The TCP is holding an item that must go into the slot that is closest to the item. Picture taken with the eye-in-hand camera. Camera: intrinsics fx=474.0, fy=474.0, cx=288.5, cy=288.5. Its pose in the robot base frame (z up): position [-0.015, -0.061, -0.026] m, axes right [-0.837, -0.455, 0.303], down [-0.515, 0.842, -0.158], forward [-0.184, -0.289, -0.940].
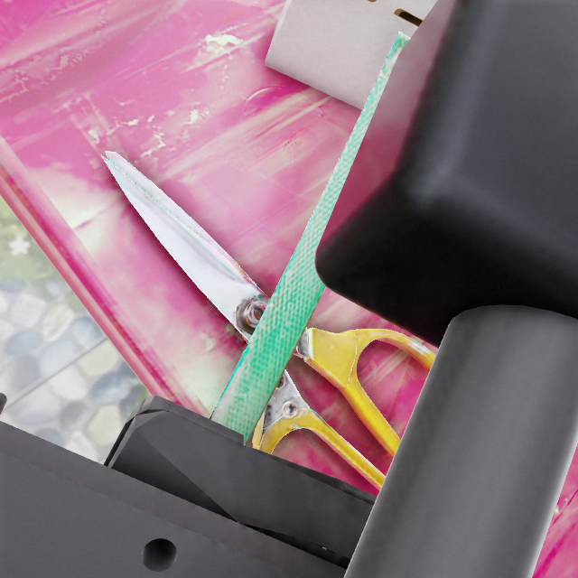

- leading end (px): (416, 43)
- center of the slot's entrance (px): (421, 23)
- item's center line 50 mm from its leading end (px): (356, 164)
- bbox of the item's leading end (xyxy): [398, 31, 434, 55]
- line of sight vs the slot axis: 45 degrees
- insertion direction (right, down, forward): [0.25, -0.94, 0.24]
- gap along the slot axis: 8.7 mm
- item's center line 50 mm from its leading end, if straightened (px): (388, 164)
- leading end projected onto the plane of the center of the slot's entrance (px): (421, 24)

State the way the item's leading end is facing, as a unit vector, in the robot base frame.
[0.07, -0.98, 0.20]

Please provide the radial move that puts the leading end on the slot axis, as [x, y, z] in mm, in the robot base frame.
[0.0, 0.0, 0.0]

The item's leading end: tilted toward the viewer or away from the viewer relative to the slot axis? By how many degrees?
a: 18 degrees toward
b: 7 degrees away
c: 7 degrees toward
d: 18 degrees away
c

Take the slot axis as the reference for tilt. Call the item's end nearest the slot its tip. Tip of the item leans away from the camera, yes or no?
No

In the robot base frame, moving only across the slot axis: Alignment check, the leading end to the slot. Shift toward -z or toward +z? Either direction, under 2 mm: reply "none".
none

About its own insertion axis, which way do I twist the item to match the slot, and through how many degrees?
Clockwise, through 3 degrees.
